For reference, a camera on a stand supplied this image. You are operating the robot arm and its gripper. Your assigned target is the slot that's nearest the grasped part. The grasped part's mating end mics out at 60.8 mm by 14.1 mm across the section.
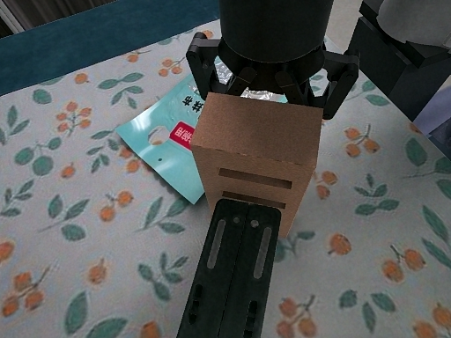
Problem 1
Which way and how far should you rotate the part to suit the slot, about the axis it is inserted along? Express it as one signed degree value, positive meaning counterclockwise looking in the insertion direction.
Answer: -4°
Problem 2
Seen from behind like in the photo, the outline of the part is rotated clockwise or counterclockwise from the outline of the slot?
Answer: counterclockwise
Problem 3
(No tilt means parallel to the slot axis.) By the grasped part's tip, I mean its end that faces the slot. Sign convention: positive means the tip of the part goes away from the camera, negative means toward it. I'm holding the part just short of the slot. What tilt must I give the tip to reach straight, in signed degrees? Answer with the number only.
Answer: -2
